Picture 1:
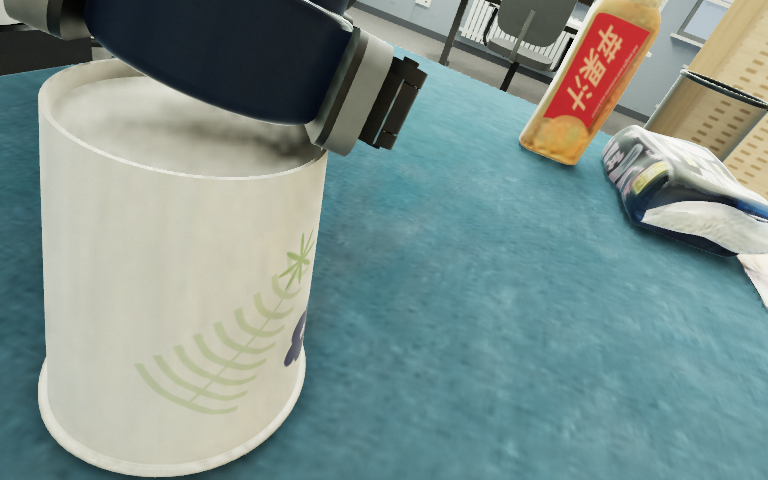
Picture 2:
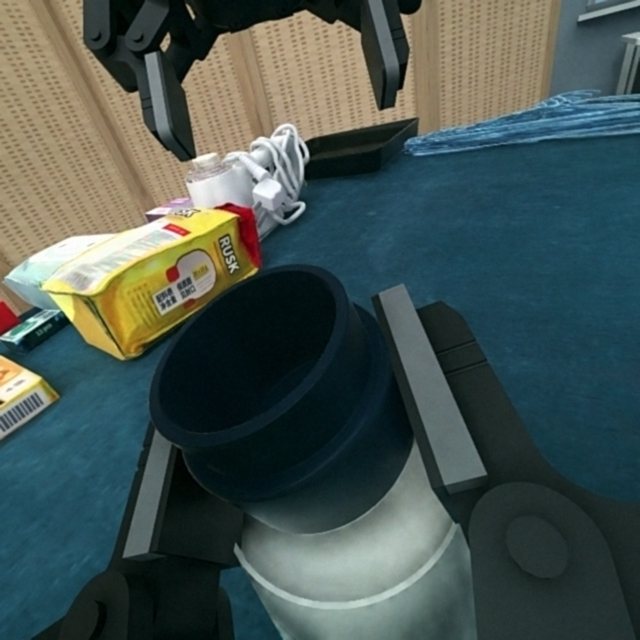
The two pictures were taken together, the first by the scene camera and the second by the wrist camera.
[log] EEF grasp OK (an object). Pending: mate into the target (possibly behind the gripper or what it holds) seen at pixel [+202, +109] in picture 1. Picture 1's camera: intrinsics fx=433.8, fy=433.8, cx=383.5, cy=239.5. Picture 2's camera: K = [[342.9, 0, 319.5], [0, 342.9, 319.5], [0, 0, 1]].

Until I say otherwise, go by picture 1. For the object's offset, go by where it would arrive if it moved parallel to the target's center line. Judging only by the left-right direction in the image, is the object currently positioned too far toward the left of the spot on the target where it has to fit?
No
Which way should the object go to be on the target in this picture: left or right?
left
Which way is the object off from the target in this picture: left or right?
right
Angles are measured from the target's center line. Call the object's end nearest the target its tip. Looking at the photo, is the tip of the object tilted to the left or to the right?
To the left.
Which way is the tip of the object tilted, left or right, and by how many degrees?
Left, 13 degrees
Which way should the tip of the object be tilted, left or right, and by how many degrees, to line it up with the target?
Right, 13 degrees
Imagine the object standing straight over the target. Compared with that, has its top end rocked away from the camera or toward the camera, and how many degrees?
Away from the camera, 6 degrees.
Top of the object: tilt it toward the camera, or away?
Toward
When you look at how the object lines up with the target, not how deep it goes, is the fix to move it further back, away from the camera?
Yes
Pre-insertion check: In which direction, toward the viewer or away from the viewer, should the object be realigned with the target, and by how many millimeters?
Away from the viewer, 2.8 mm
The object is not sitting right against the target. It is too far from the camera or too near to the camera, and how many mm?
Too near to the camera, by 2.8 mm.
